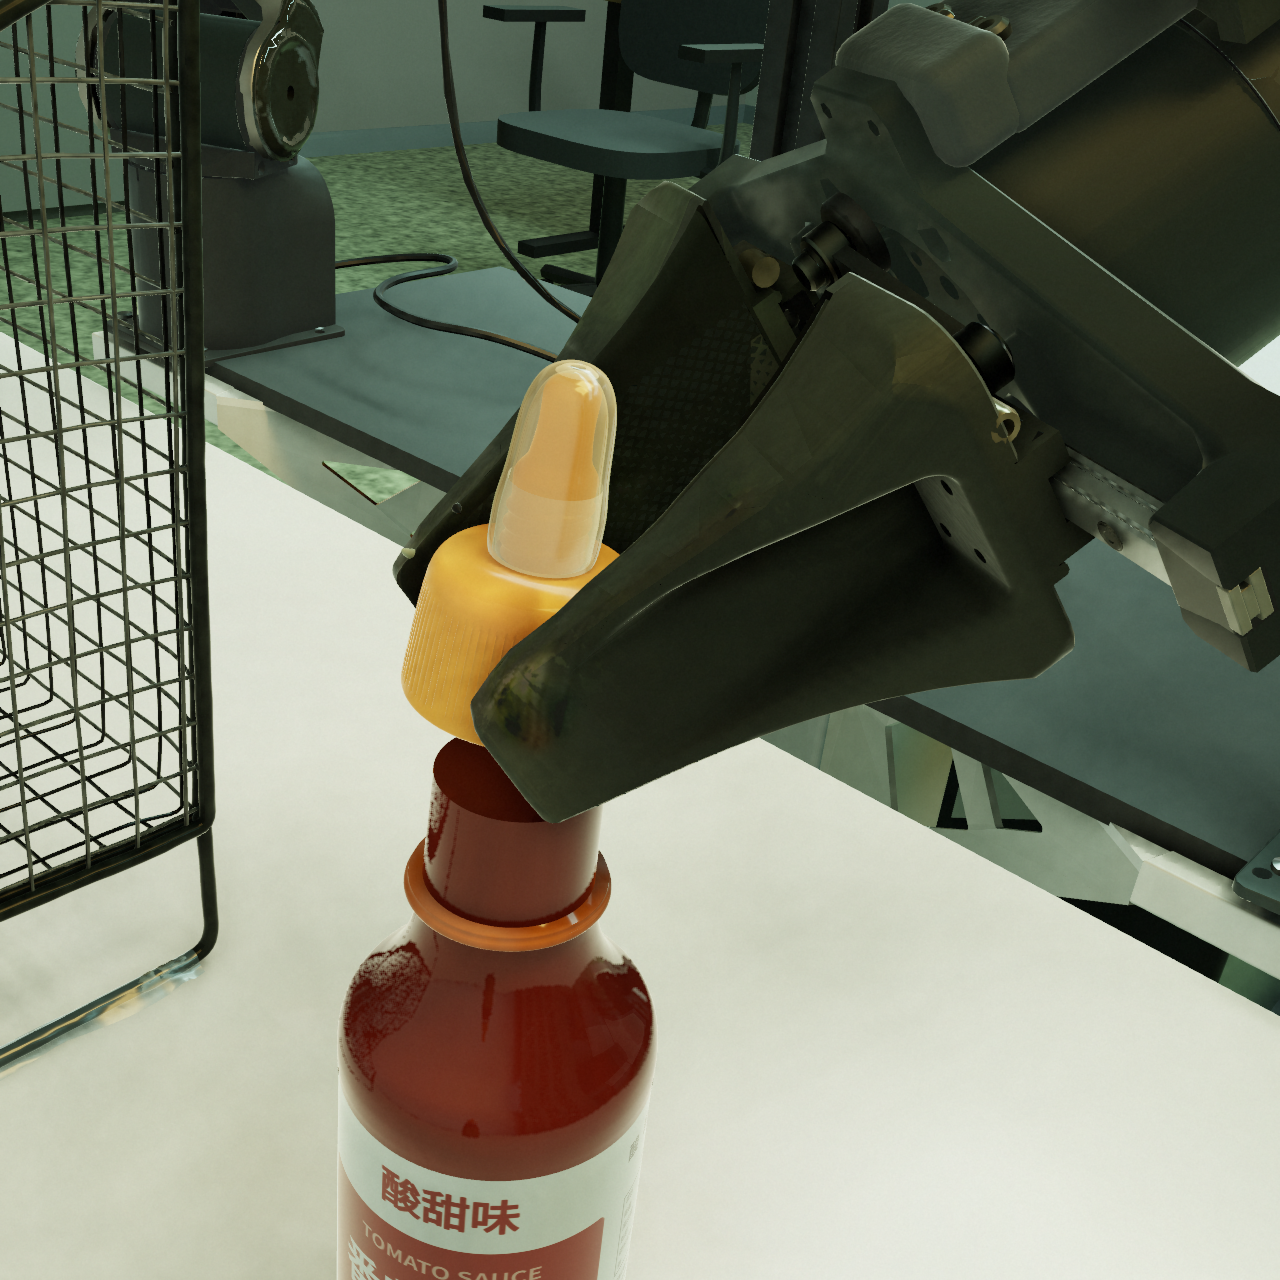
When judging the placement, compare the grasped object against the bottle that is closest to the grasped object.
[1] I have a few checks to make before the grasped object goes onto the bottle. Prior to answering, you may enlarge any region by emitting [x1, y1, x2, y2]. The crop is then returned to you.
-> [120, 350, 780, 1010]
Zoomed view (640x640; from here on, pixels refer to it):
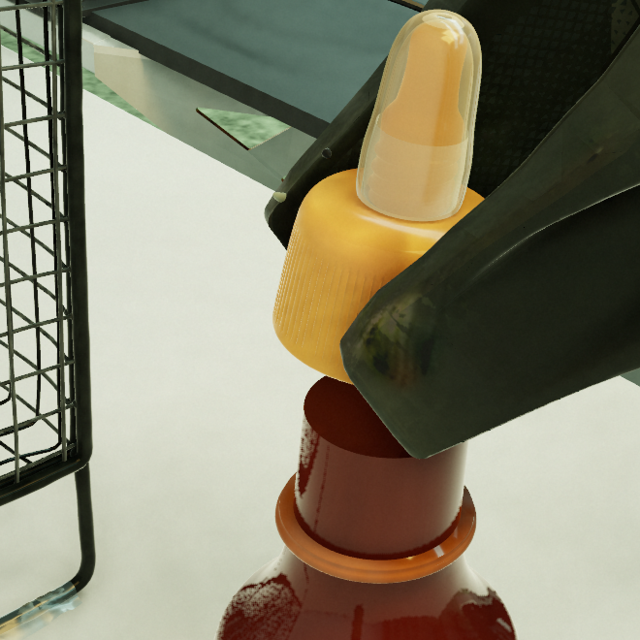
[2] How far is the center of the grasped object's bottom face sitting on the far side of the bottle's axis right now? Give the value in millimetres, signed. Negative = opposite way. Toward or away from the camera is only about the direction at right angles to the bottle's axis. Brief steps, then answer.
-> Leading end at x=381, y=334, bottle at x=388, y=407
Gap along the axis ≈ 6.9 mm
Pushed straight on, it lands at x=378, y=373
Its miss has a component of 33.1 px further from the camera
Scale that way ≈ 3.72 px/mm
Offset = 33.1 / 3.72 = 8.9 mm
Answer: +8.9
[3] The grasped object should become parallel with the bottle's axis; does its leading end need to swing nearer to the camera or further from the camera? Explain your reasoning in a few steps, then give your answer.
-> Leading end at x=381, y=334
30 mm back along its center line: x=417, y=150
If it were straight, that would be at x=393, y=149
The difference has a component of 2.3 px further from the camera
At about 2.88 px/mm, that's 2.3 / 2.88 = 0.8 mm
Its rear end leans asin(0.8 / 30) = 2° that way, so its leading end points nearer to the camera
Answer: Further
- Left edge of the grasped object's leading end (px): x=271, y=316
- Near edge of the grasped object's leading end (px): x=377, y=392
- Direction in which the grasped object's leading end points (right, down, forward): [-0.21, 0.87, 0.44]
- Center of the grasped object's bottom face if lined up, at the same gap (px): x=391, y=367
